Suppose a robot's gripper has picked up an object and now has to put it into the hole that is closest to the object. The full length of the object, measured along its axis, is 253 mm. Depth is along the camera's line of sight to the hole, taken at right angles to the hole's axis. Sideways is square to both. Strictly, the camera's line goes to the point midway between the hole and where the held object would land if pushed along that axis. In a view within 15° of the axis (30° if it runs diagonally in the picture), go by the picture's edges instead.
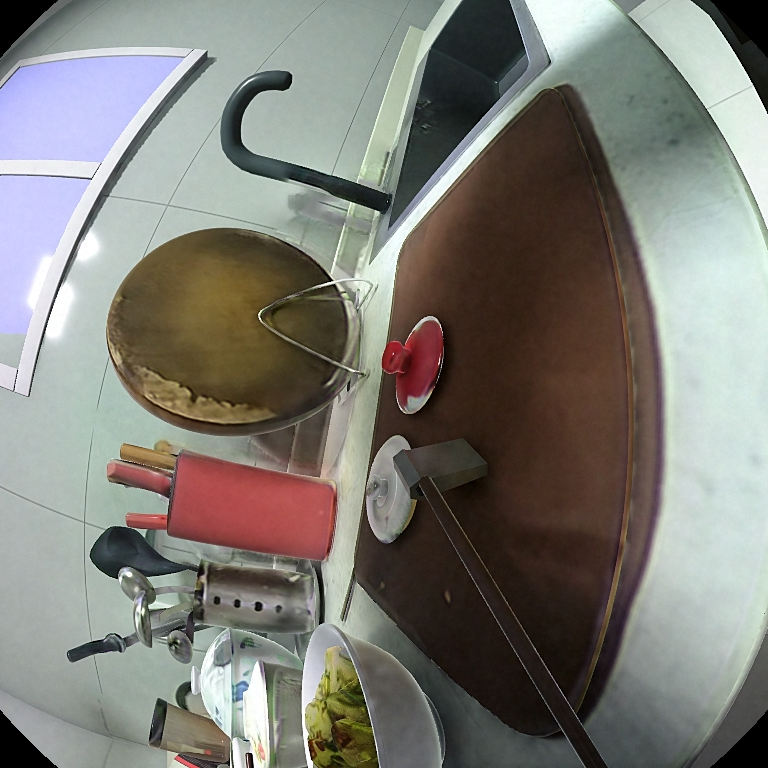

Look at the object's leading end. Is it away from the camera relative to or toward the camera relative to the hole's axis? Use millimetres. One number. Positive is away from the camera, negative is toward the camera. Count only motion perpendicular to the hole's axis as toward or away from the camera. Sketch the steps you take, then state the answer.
Leading end at (423, 479), hole at (422, 490)
Gap along the axis ≈ 1.6 mm
Pushed straight in, it lands at (422, 477)
Its miss has a component of 10.6 px toward the camera
Scale that way ≈ 1.53 px/mm
Offset = 10.6 / 1.53 = 6.9 mm
So: -6.9

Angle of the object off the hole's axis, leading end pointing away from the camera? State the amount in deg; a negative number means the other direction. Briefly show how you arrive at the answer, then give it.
Leading end at (423, 479)
50 mm back along its center line: (464, 549)
If it were straight, that would be at (469, 550)
The difference has a component of 3.8 px toward the camera
At about 1.53 px/mm, that's 3.8 / 1.53 = 2.5 mm
Its back end leans asin(2.5 / 50) = 3° that way, so its leading end points away from the camera
So: 3

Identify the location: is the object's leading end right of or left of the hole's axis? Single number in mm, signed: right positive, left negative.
3.3

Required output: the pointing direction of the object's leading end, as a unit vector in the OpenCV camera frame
[-0.20, -0.29, 0.93]

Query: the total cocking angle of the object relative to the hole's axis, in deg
3°
